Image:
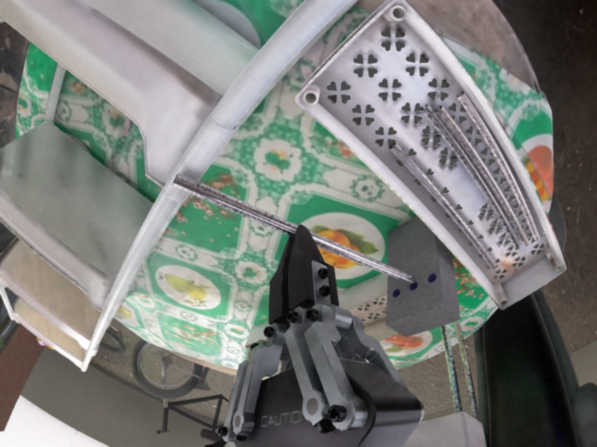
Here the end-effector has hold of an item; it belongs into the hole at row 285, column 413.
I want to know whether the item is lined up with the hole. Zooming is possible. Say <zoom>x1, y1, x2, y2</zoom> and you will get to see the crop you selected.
<zoom>370, 220, 470, 320</zoom>
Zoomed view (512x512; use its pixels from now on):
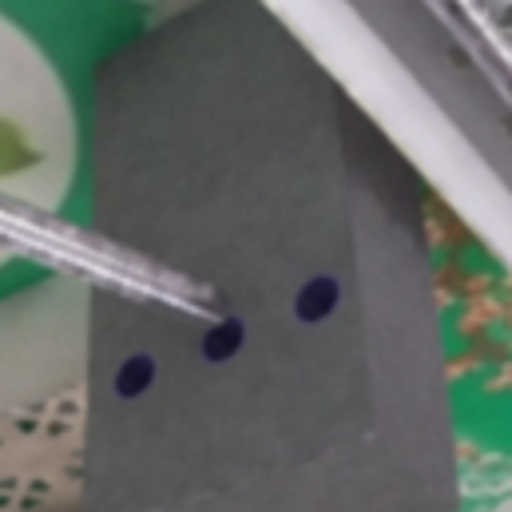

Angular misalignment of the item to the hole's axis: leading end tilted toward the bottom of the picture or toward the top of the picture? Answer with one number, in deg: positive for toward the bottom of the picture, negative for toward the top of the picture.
-10

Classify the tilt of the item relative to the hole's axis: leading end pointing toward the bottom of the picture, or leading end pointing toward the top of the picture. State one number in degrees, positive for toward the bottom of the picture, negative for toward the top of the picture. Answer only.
-10

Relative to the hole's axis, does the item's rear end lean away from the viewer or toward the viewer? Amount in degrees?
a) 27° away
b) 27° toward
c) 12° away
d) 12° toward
d

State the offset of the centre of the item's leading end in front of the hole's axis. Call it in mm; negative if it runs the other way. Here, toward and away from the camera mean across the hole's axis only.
+9.5

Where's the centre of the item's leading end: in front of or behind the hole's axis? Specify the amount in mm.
9.5 mm in front
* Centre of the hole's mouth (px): (223, 339)
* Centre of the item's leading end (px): (211, 307)
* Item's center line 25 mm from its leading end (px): (126, 272)
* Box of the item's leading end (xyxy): [193, 285, 229, 329]
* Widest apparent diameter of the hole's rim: 49 px
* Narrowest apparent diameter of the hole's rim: 33 px
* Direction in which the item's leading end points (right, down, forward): [0.79, 0.35, 0.49]
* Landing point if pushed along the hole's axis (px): (262, 350)
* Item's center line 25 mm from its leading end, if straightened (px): (125, 235)
